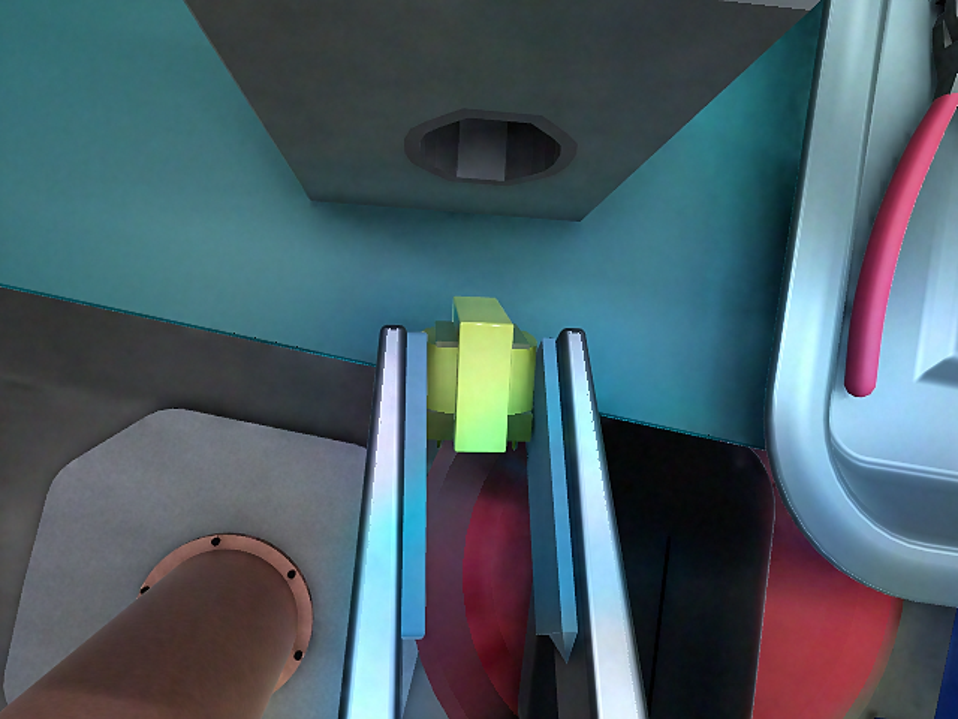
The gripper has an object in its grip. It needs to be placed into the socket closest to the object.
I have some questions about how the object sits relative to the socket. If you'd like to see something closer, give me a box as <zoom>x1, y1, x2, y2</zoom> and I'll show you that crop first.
<zoom>320, 10, 760, 450</zoom>
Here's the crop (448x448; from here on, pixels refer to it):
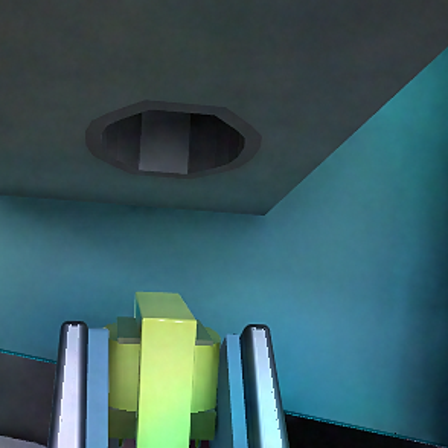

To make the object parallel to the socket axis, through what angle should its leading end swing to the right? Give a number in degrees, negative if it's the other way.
0

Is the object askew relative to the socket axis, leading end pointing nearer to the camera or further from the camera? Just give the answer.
Nearer

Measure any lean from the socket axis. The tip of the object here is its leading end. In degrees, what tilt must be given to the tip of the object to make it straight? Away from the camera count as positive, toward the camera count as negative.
+15°

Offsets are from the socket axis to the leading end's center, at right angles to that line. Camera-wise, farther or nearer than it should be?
Farther

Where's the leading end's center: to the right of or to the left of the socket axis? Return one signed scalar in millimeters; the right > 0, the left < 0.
0.0

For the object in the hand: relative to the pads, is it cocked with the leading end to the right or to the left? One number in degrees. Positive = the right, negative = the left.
1
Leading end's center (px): [162, 303]
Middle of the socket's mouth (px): [171, 146]
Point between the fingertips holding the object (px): [160, 355]
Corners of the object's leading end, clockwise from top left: [135, 291], [179, 292], [197, 319], [142, 317]
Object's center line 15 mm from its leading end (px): [158, 392]
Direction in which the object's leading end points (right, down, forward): [0.05, -0.97, -0.24]
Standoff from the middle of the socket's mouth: 24.9 mm
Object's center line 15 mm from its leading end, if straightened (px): [157, 396]
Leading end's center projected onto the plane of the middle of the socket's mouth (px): [171, 151]
